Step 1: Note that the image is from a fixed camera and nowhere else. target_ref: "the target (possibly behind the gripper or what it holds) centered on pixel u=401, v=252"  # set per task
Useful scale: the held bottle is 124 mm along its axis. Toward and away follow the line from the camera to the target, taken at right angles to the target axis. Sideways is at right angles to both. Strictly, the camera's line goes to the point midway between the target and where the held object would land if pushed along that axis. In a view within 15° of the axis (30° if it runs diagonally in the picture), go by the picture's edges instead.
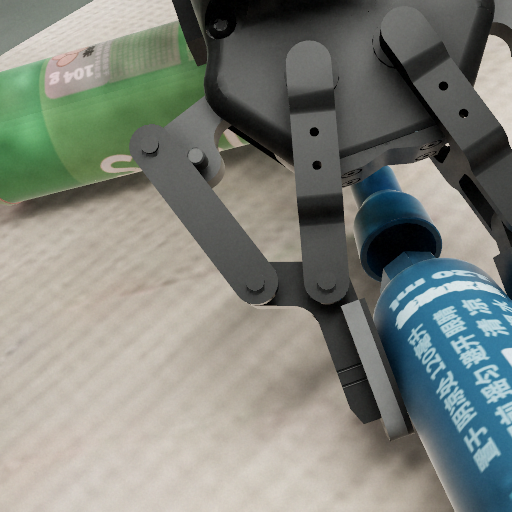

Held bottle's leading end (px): x=412, y=281
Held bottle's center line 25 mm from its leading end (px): x=435, y=315
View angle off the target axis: 40°
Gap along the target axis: 12.9 mm
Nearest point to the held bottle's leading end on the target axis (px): x=411, y=275
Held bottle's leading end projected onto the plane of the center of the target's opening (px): x=402, y=257
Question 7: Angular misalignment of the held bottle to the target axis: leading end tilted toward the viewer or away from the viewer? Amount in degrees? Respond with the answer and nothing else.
13° away
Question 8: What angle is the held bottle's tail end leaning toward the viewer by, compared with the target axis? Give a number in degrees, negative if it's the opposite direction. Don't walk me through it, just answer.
+13
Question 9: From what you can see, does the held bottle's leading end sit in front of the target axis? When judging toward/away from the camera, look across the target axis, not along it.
No
